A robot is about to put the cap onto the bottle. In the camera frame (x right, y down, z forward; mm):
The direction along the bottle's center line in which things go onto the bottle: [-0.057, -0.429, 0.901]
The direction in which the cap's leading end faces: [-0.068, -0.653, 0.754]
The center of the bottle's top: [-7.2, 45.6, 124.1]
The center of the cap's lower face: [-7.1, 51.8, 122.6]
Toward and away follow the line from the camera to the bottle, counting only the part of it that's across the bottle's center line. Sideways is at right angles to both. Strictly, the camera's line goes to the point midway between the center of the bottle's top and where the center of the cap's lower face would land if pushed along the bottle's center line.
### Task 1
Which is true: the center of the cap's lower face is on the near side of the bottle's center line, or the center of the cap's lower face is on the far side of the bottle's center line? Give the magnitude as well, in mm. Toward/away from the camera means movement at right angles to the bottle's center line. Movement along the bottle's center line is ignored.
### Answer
far side, 4.9 mm
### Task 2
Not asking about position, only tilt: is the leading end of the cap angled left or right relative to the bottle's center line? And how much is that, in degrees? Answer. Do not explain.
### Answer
left, 1.1 deg
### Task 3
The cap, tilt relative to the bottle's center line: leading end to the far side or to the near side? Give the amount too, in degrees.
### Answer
near side, 15.4 deg
